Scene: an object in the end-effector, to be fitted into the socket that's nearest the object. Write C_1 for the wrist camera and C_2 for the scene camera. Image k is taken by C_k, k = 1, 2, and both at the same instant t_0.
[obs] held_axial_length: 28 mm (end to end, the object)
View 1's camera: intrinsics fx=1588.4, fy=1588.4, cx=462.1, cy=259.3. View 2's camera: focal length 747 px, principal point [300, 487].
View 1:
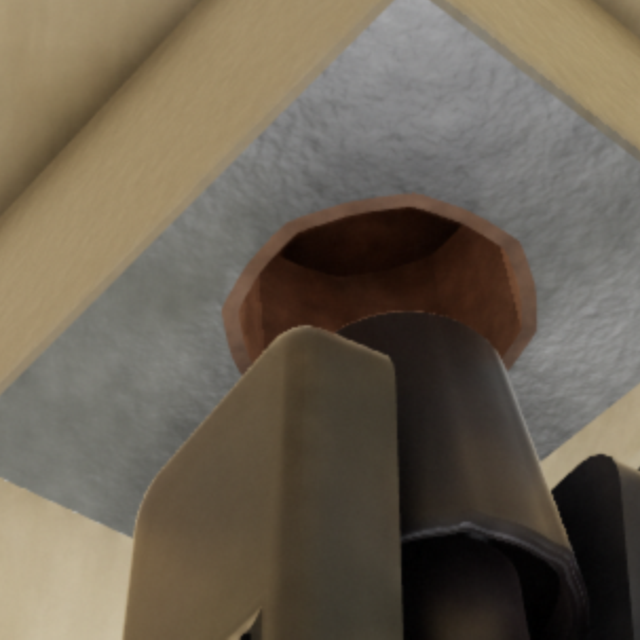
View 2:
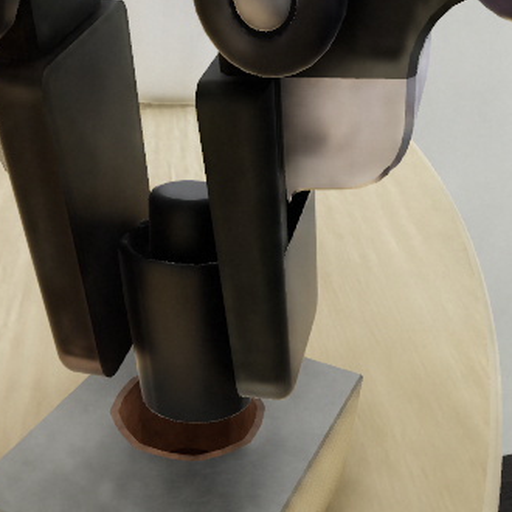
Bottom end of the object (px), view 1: [399, 399]
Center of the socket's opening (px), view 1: [383, 320]
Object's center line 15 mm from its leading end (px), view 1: [424, 546]
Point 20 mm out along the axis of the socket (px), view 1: [417, 534]
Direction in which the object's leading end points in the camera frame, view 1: [-0.14, -0.55, 0.83]
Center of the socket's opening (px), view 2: [189, 409]
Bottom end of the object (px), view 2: [198, 393]
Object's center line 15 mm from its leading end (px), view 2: [194, 295]
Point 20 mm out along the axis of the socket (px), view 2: [187, 290]
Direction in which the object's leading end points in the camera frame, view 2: [-0.05, 0.78, 0.62]
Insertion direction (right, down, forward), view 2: [-0.10, 0.71, 0.70]
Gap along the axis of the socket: 5.1 mm
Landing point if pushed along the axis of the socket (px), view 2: [198, 421]
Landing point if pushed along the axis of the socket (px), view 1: [391, 350]

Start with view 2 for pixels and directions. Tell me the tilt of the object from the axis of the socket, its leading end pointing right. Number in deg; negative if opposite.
2.1

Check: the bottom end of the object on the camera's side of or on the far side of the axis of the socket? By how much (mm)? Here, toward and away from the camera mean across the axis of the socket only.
2.7 mm to the camera's side

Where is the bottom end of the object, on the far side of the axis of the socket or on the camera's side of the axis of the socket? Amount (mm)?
2.7 mm to the camera's side

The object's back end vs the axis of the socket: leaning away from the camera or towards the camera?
Away

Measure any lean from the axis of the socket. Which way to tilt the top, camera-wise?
Toward the camera.
